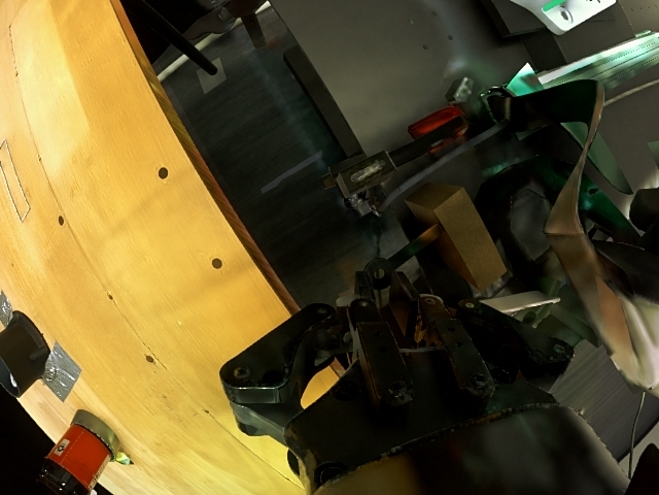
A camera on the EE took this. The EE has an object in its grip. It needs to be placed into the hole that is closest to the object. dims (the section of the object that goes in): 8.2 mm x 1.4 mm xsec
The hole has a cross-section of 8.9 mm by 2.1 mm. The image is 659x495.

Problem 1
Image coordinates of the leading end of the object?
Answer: [440, 227]

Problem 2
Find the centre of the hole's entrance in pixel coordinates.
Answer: [441, 226]

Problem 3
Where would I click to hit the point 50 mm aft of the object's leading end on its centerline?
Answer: [373, 279]

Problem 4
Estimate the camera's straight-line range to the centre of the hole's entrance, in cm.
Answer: 18.0 cm

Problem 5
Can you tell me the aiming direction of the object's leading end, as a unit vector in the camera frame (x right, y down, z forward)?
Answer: [0.79, -0.60, -0.14]

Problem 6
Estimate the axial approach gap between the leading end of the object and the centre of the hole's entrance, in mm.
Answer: 2 mm

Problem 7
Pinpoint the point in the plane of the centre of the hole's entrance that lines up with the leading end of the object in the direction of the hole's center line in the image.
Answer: [442, 225]

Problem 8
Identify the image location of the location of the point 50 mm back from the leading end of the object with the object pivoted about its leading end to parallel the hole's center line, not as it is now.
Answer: [372, 278]

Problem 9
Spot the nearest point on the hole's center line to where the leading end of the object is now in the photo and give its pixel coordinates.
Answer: [438, 228]

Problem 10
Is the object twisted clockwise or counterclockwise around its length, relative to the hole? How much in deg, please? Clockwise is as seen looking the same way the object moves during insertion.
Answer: Hard to tell from this view: somewhere between 24 degrees clockwise and 11 degrees counterclockwise. I'd look again from closer, or from another side.

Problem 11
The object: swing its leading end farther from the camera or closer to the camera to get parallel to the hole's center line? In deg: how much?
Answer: 0 degrees

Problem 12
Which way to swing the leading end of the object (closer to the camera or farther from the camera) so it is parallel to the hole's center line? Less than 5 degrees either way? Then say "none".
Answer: none

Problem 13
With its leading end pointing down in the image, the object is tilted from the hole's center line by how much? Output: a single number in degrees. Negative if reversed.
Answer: 0

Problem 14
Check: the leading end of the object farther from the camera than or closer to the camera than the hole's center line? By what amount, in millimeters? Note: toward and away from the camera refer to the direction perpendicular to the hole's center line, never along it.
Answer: Hard to tell from this view: somewhere between 9 mm closer and 3 mm farther. I'd look again from closer, or from another side.
